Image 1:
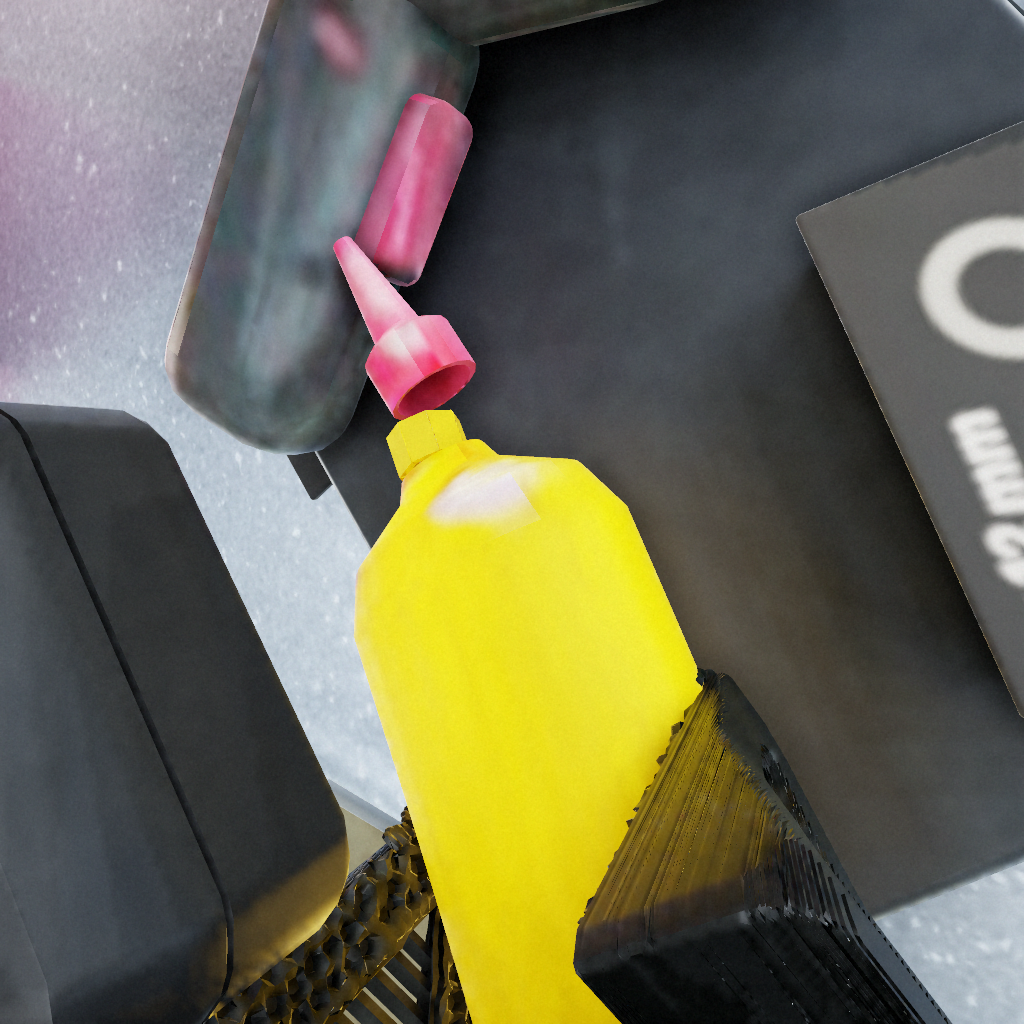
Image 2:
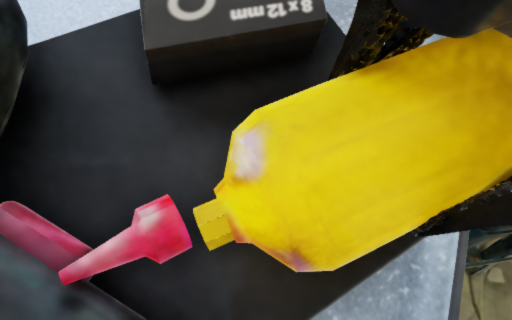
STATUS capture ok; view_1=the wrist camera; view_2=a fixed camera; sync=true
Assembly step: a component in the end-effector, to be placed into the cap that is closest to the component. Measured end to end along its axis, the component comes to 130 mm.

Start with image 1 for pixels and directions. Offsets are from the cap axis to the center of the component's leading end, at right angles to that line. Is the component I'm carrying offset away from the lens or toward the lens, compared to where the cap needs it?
It's offset away from the lens.

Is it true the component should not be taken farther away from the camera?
Yes

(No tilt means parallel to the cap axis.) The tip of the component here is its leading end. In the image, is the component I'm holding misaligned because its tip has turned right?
Yes

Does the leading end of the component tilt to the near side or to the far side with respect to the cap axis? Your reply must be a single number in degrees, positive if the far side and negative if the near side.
10

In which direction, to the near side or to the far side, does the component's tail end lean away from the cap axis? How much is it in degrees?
Near side, 10°

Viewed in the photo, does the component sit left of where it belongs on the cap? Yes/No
Yes
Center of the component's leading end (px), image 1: (423, 429)
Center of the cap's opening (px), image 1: (434, 390)
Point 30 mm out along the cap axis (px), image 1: (511, 516)
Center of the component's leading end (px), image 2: (201, 229)
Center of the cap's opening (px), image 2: (178, 221)
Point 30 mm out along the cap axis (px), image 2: (254, 185)
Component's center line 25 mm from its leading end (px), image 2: (269, 199)
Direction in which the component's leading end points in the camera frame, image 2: [-0.91, 0.38, -0.13]
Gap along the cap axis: 0.0053 m
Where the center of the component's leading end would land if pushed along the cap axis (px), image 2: (186, 236)
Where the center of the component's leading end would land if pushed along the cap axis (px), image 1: (410, 407)
